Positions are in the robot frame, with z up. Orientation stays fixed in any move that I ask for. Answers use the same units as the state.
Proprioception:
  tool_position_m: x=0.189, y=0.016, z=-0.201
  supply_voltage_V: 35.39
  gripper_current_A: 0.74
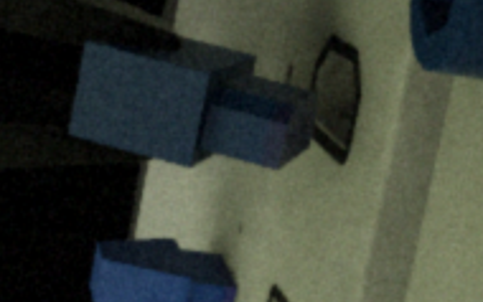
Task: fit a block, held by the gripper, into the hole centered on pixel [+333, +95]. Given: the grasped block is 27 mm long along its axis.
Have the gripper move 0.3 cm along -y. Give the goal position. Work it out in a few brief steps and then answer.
Now at x=0.189, y=0.016, z=-0.201
Move by x=0.000, y=-0.003, z=0.000
x: 0.189 + 0.000 = 0.189
y: 0.016 - 0.003 = 0.013
z: -0.201 + 0.000 = -0.201
Final answer: x=0.189, y=0.013, z=-0.201
